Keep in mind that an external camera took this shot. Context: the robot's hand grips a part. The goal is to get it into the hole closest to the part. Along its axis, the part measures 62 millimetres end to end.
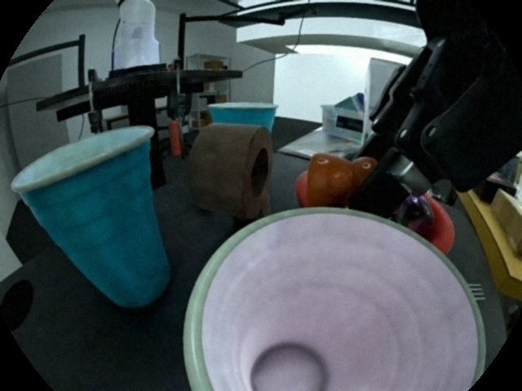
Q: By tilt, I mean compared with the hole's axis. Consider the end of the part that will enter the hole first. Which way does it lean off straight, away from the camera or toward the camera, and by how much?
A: Away from the camera, 3.8°
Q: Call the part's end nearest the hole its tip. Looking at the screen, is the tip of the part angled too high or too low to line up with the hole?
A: Too low
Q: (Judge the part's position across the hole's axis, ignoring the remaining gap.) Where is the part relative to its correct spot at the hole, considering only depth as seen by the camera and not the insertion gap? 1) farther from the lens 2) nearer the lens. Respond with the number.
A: 2
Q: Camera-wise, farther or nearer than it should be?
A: Nearer
